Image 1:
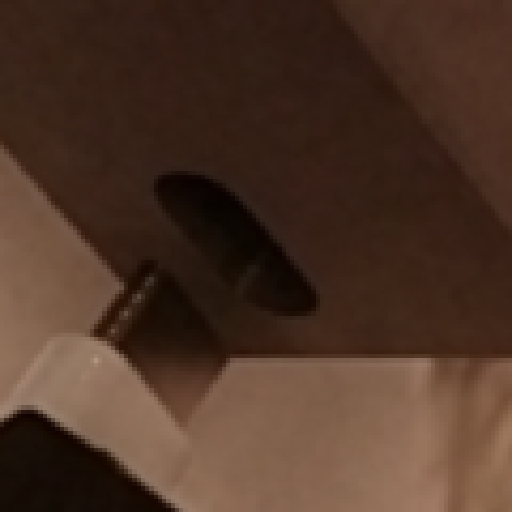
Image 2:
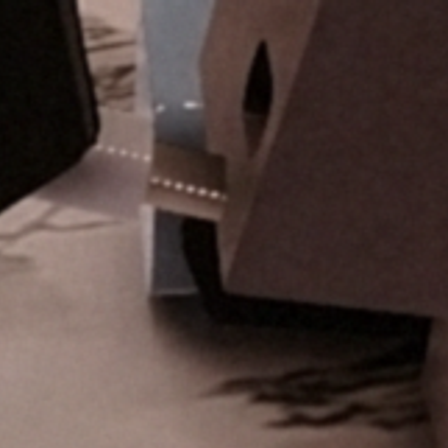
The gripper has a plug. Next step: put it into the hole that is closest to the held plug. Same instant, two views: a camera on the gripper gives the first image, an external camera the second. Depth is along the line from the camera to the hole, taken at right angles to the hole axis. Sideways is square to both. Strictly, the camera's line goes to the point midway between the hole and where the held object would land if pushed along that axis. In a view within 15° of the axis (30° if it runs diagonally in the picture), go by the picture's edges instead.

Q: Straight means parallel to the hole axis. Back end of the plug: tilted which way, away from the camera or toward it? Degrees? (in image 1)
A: Toward the camera, 6.1°

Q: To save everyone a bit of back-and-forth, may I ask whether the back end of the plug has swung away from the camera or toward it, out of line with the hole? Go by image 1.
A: Toward

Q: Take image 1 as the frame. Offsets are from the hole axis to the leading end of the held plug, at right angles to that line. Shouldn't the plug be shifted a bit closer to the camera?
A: Yes
